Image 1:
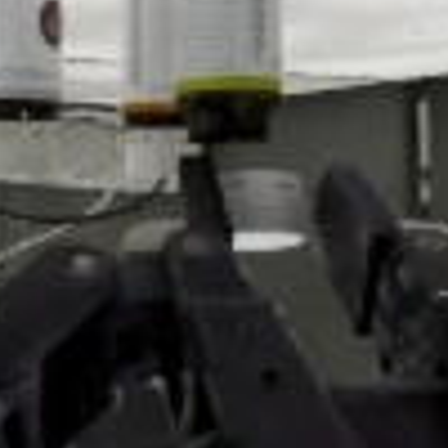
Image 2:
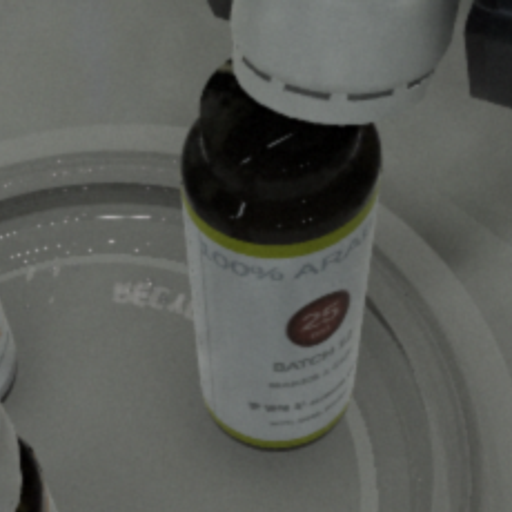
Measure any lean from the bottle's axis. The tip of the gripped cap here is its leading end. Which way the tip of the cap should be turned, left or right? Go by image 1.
It should be turned to the right.

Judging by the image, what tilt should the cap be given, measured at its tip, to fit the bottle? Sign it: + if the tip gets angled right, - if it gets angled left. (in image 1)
2.1°

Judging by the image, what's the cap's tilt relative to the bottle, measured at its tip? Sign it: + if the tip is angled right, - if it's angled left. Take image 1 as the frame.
-2.1°

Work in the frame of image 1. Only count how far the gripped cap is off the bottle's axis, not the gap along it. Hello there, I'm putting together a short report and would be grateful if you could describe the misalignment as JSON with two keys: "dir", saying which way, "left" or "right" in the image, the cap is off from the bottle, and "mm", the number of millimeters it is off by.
{"dir": "right", "mm": 6.0}

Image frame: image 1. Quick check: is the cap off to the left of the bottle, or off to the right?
It's off to the right.

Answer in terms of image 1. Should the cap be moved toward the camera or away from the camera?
toward the camera

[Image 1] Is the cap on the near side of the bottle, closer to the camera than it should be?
No

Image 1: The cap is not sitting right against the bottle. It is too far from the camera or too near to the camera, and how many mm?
Too far from the camera, by 1.9 mm.

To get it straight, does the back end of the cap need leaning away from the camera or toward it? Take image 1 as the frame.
Away from the camera

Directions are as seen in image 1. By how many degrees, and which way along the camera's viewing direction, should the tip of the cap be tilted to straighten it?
16.0° toward the camera

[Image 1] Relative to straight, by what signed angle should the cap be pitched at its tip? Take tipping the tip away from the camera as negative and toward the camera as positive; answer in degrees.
+16.0°
